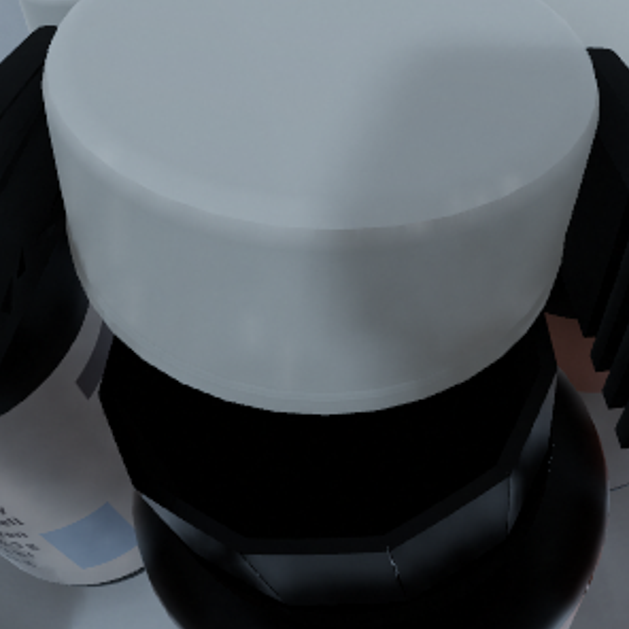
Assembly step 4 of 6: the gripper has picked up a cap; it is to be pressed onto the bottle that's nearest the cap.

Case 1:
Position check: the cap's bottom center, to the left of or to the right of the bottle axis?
right
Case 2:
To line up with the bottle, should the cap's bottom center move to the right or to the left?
left
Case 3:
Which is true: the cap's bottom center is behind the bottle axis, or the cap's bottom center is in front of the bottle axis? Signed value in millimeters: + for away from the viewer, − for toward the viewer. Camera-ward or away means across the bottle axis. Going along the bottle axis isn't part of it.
12.7
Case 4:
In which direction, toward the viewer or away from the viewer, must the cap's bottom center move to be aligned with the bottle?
toward
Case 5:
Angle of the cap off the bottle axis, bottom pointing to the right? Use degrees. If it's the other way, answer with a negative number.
-11
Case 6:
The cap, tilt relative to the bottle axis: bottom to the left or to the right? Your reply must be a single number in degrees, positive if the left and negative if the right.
11
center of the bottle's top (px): (319, 346)
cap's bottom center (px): (316, 202)
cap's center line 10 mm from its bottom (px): (319, 121)
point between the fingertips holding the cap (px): (321, 111)
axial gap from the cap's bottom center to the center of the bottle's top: 6.0 mm
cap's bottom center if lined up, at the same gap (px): (307, 306)
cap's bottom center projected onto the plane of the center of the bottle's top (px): (326, 244)
